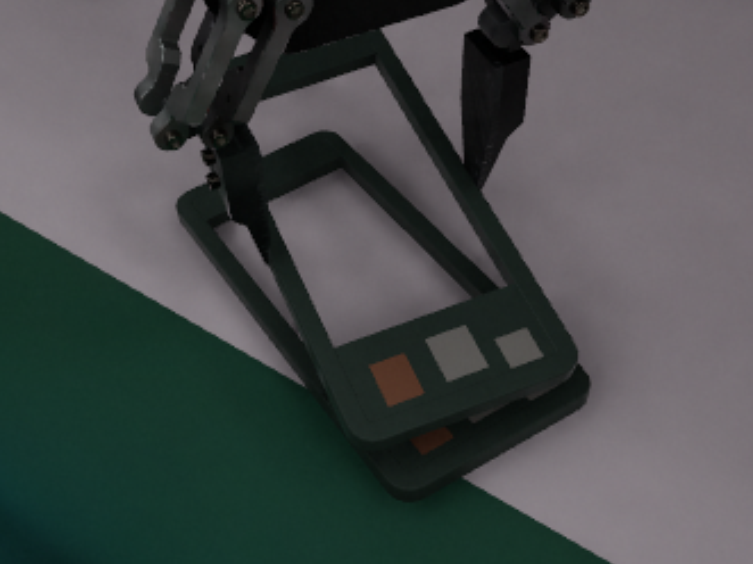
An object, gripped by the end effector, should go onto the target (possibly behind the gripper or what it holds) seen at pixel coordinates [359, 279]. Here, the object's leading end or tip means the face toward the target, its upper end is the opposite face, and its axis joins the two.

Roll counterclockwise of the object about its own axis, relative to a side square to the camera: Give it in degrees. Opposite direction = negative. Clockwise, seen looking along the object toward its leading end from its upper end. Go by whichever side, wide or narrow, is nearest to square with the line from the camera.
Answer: +26
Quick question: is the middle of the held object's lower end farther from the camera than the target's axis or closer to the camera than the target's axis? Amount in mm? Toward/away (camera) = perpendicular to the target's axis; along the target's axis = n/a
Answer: farther, 7.6 mm
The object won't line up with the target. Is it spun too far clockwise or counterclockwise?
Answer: It's spun 10° too far clockwise.
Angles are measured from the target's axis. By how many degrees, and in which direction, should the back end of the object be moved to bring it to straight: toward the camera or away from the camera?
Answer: 11°, away from the camera
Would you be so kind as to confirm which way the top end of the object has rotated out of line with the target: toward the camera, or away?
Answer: Toward
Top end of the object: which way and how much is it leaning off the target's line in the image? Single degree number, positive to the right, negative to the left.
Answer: 4°
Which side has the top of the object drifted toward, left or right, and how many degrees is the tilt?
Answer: Right, 4°
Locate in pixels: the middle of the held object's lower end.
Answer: (364, 213)
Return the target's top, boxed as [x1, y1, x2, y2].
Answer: [167, 123, 604, 499]
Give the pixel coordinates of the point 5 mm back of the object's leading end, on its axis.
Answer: (364, 205)
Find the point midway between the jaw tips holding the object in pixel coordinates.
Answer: (371, 232)
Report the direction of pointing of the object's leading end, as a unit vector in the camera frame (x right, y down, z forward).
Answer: [0.08, 0.52, 0.85]
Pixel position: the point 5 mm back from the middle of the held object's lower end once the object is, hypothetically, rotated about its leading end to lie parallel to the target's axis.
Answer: (363, 203)
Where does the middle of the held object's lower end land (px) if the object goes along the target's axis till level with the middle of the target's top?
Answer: (367, 263)
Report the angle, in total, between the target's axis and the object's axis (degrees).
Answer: 12°
